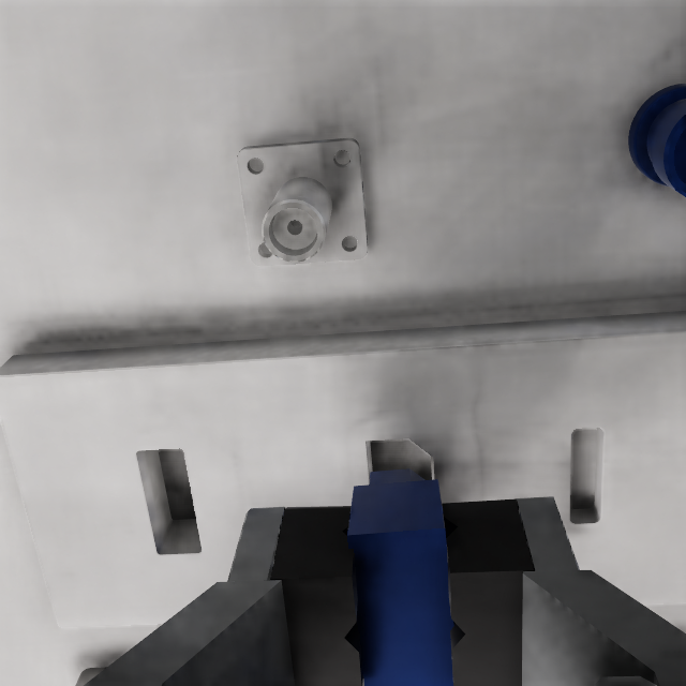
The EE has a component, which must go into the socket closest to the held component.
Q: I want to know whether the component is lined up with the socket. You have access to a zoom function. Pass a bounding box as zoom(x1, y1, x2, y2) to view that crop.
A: zoom(210, 326, 570, 686)
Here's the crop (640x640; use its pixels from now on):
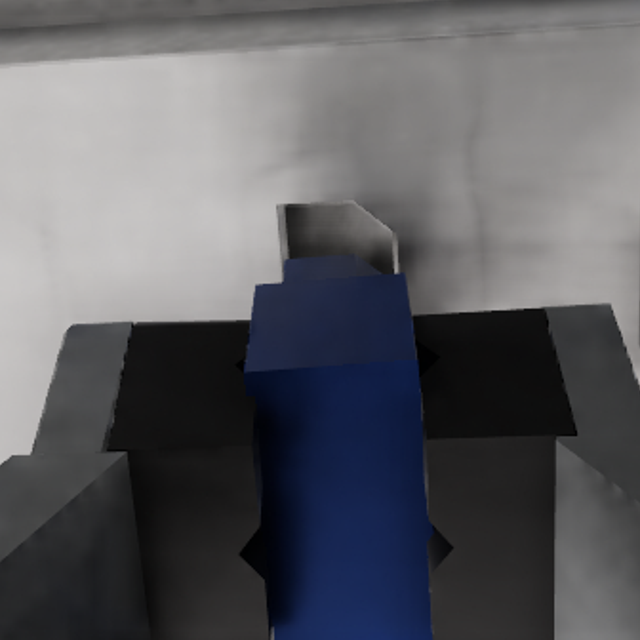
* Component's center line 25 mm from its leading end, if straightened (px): (349, 553)
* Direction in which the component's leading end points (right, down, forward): [0.06, -0.20, 0.98]
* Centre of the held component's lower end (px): (341, 346)

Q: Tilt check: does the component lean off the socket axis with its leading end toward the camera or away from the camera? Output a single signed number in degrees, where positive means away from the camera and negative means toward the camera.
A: 11

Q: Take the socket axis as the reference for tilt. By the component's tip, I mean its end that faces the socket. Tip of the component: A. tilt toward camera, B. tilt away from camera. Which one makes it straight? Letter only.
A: A

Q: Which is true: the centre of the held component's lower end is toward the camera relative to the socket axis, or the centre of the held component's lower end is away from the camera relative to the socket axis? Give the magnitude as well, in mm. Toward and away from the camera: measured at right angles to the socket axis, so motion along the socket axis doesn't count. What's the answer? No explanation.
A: Away, 2 mm

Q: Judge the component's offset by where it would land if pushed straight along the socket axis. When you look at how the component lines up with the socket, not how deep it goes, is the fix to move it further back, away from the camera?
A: No
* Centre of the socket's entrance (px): (341, 294)
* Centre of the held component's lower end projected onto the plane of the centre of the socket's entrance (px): (340, 315)
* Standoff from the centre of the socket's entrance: 5 mm
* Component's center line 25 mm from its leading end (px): (344, 495)

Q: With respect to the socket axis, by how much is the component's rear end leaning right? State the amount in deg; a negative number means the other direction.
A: 0
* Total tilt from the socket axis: 11 degrees
